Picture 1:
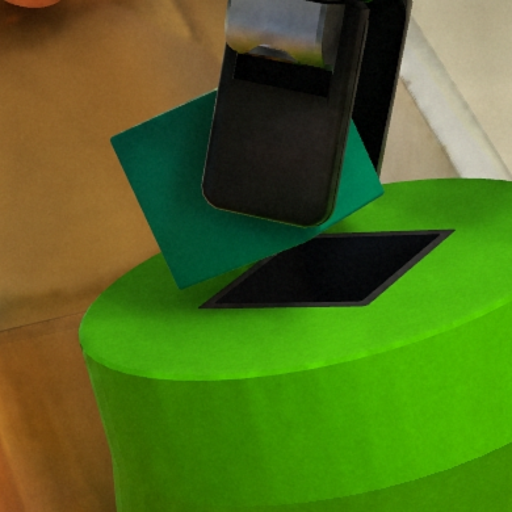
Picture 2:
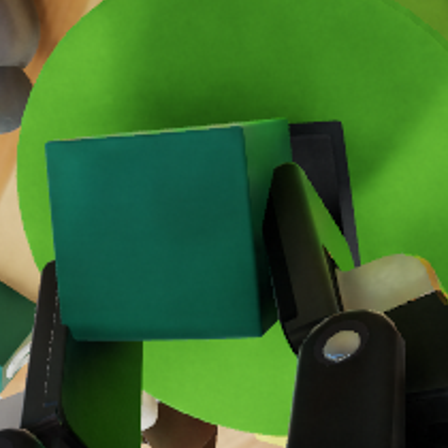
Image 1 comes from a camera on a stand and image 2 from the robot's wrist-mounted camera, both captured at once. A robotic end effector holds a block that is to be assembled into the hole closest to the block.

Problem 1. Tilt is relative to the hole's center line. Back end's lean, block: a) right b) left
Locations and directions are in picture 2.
a
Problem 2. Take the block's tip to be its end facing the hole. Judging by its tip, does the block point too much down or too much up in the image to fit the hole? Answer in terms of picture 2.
down
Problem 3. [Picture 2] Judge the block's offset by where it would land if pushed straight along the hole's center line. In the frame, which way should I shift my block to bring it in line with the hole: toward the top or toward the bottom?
bottom
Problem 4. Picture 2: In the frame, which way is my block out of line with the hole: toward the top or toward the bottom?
top
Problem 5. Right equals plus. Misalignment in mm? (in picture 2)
-5.4 mm
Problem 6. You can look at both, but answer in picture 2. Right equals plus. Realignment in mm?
5.4 mm
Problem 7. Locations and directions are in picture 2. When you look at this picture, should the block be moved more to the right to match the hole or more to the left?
right
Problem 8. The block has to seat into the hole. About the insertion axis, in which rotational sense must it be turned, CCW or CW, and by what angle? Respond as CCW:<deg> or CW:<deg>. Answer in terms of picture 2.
CW:1.8
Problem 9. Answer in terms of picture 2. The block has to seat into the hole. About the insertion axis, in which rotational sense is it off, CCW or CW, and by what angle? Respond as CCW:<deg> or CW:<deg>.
CCW:1.8
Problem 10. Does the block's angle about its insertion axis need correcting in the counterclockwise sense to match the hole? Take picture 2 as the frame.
No.
